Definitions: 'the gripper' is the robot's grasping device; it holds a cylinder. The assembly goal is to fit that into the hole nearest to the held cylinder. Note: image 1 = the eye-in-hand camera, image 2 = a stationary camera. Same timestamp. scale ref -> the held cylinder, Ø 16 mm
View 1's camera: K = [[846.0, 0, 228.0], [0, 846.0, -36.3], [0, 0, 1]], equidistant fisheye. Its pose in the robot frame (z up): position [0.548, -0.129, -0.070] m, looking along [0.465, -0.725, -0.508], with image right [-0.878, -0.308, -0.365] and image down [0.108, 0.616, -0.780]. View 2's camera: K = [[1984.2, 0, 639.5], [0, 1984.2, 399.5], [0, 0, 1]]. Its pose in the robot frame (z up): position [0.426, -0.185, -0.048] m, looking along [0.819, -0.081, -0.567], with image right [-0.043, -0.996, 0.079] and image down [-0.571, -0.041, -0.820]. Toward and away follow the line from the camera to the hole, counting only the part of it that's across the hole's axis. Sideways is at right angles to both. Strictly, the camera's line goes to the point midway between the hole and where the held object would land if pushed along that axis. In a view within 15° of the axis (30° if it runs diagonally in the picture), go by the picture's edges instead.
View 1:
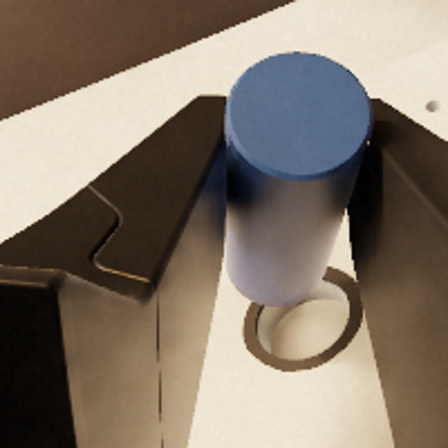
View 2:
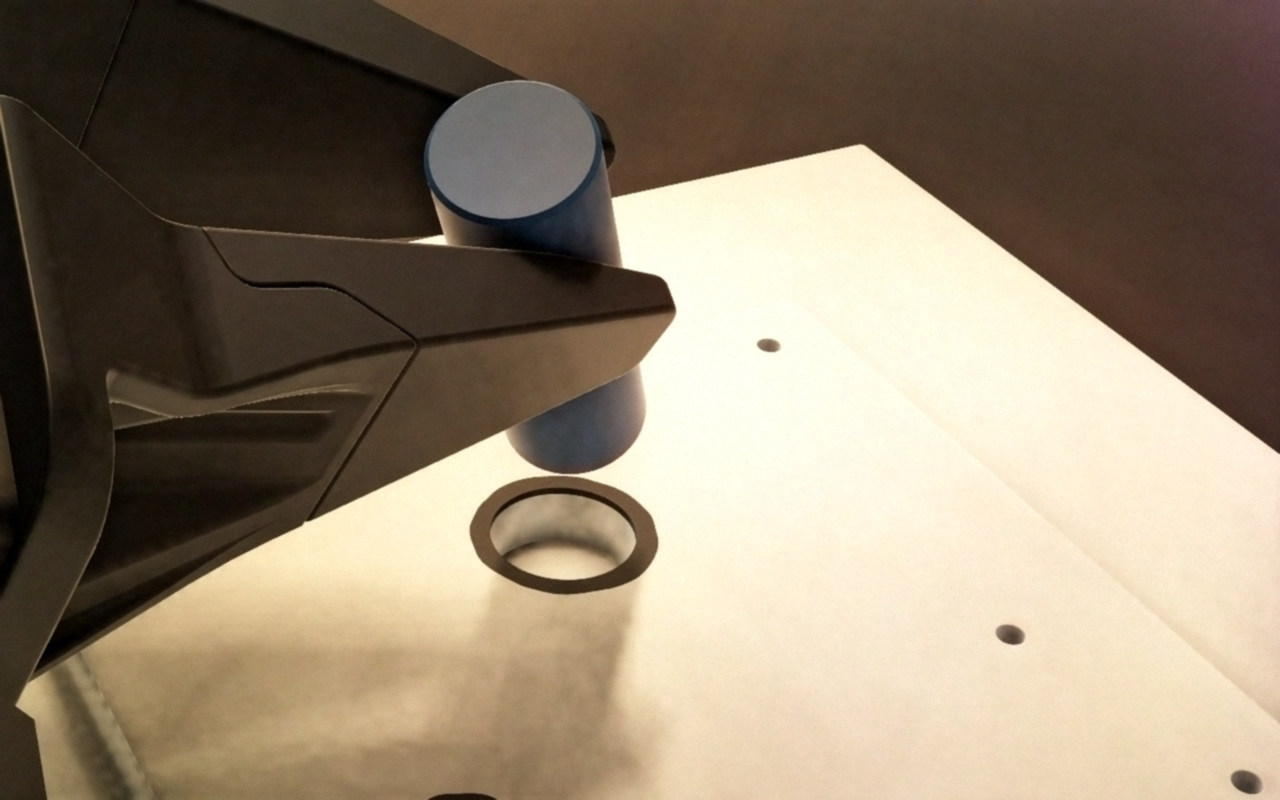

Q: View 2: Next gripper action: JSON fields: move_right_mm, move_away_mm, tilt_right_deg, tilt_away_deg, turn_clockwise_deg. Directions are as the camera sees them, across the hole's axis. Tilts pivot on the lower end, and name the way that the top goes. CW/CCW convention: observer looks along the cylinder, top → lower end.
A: {"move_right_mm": -0.2, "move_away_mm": 1.5, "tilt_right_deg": 9, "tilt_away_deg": 27, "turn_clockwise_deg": 0}
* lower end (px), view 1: (275, 260)
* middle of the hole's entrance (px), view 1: (301, 317)
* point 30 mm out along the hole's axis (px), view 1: (240, 217)
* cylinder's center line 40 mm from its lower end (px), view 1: (294, 149)
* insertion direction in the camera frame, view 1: [0.37, 0.78, 0.51]
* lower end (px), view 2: (574, 411)
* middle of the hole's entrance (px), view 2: (563, 532)
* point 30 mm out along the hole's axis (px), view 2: (579, 315)
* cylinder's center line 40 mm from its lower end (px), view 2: (525, 206)
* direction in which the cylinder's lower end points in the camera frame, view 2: [0.09, 0.48, 0.87]
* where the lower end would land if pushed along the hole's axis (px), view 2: (564, 540)
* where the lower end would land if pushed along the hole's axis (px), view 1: (310, 317)

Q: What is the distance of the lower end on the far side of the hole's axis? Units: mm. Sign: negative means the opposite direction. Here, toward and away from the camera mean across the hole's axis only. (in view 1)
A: -0.9

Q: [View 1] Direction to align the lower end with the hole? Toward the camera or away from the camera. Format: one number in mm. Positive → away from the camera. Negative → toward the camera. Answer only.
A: 0.9
